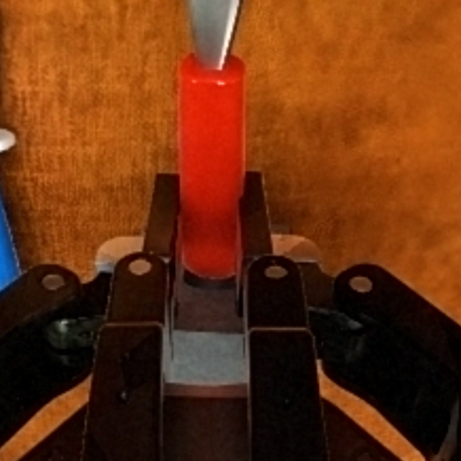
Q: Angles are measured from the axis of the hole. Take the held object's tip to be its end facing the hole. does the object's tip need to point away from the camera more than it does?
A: no
